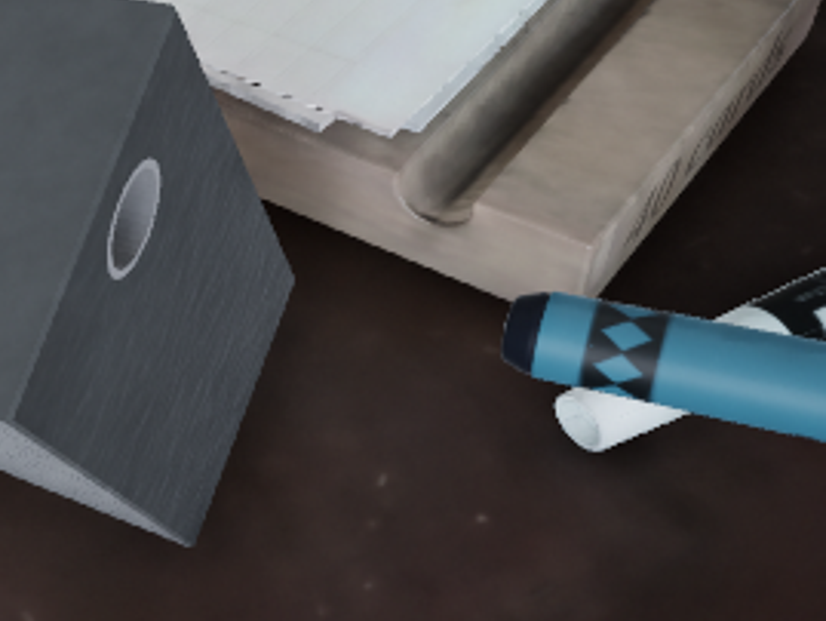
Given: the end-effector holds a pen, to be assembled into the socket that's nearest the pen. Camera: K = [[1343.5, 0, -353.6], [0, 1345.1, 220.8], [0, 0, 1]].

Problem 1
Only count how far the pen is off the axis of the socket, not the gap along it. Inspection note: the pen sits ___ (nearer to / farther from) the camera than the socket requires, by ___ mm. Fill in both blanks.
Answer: Farther from, 6.7 mm

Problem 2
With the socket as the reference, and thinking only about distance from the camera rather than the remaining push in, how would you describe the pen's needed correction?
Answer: Closer to the camera

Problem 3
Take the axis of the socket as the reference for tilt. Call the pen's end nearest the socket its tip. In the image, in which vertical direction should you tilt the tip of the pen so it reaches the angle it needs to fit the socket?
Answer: Up

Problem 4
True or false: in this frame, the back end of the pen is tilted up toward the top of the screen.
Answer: True

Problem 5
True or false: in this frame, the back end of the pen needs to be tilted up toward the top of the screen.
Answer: False

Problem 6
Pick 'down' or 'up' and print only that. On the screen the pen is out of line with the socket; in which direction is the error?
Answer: down

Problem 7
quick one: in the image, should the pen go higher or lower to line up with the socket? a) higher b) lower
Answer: a

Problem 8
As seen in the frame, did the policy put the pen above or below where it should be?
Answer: Below
